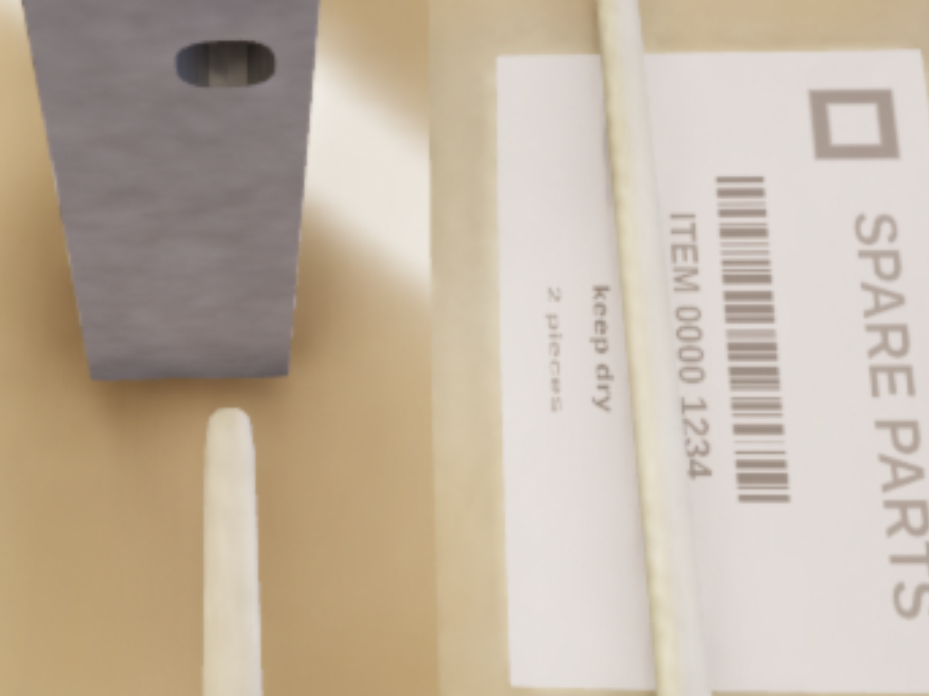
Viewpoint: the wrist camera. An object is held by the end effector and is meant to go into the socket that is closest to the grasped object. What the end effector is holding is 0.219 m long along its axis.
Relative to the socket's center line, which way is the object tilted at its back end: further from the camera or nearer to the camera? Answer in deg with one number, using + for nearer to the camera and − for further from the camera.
15

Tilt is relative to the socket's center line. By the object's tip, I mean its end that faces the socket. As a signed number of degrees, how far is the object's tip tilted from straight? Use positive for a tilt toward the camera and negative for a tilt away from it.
-15°

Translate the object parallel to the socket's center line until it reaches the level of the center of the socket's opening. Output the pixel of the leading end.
(224, 75)

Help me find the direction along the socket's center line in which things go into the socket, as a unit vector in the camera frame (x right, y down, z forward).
[-0.02, -0.91, 0.41]

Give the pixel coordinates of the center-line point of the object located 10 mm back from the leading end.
(230, 530)

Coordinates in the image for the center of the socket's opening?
(225, 64)

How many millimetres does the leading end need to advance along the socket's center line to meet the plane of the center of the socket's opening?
29 mm

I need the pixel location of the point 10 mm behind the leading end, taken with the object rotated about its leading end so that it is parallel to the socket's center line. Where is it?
(231, 544)

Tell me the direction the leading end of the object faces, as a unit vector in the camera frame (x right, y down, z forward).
[-0.01, -0.78, 0.63]

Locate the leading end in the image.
(229, 415)

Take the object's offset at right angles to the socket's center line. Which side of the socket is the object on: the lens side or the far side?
the far side

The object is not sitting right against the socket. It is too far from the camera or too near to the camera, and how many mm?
Too far from the camera, by 2 mm.

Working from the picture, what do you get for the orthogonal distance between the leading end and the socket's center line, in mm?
2
